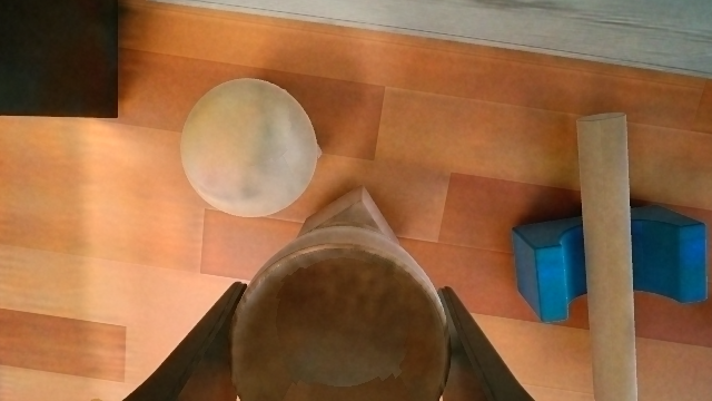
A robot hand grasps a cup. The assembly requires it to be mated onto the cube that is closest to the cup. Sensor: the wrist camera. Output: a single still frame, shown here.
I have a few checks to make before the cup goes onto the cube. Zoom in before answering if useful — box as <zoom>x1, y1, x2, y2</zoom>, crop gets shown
<zoom>220, 101, 520, 401</zoom>
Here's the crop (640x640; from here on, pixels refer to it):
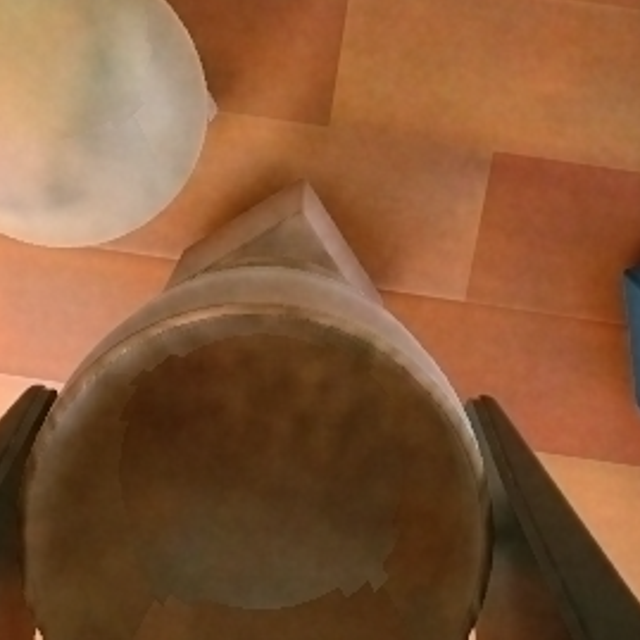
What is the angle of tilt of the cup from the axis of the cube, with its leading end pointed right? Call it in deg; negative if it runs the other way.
0
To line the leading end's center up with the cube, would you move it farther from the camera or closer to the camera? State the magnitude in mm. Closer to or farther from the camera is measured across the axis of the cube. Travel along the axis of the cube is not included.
5 mm closer
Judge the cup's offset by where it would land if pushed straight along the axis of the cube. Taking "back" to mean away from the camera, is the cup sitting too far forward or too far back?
too far back
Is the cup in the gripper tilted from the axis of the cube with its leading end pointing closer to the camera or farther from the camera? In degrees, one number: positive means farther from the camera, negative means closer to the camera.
+8
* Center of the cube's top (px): [275, 326]
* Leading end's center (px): [269, 385]
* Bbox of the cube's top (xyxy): [157, 210, 393, 436]
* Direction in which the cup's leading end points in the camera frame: [0.00, -0.09, 1.00]
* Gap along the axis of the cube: 12 mm
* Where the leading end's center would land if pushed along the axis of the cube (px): [273, 356]
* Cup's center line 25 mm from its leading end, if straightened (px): [259, 461]
